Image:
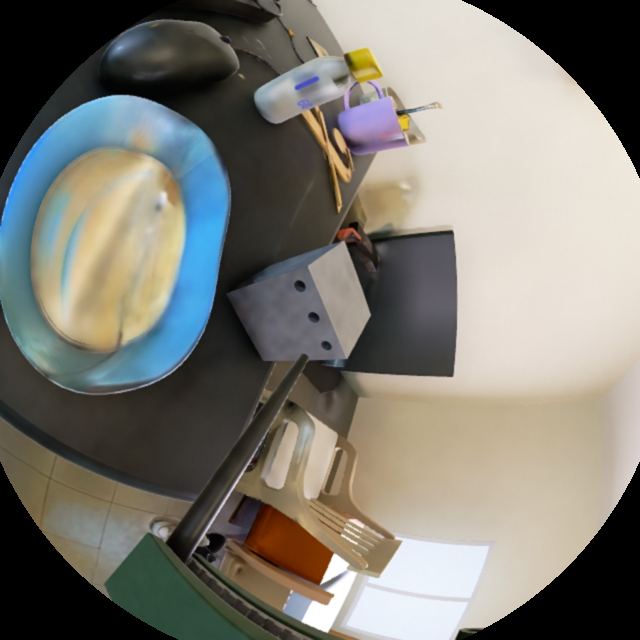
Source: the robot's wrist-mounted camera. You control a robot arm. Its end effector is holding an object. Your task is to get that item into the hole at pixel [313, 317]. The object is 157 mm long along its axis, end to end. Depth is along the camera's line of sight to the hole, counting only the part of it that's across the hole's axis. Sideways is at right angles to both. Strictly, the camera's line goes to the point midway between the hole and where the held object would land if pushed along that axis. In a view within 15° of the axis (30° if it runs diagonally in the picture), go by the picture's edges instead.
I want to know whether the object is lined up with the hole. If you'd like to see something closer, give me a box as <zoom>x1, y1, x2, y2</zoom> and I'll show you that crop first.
<zoom>250, 290, 390, 430</zoom>
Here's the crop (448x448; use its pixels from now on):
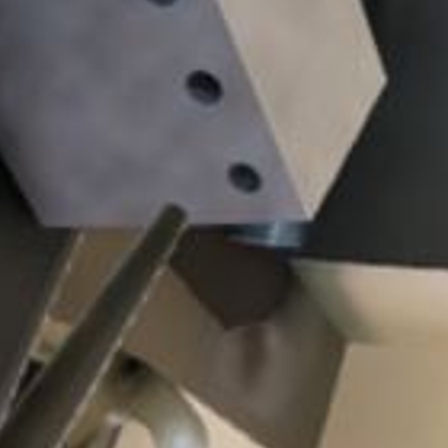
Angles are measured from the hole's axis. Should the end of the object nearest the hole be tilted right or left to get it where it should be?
right
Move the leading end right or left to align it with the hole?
left
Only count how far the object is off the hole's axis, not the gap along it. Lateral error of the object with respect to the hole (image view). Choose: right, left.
Right
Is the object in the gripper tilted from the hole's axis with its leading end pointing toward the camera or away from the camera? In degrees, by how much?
away, 3.7°
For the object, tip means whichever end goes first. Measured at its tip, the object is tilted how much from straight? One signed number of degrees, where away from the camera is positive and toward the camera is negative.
+3.7°
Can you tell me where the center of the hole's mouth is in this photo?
[204, 88]
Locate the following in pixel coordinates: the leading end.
[176, 210]
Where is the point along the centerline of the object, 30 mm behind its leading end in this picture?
[62, 387]
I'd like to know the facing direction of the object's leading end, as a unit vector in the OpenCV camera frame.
[0.35, -0.51, 0.79]
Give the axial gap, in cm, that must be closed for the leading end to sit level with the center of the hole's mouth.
2.0 cm
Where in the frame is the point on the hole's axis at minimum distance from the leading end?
[132, 168]
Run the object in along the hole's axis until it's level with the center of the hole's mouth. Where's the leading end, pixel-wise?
[242, 125]
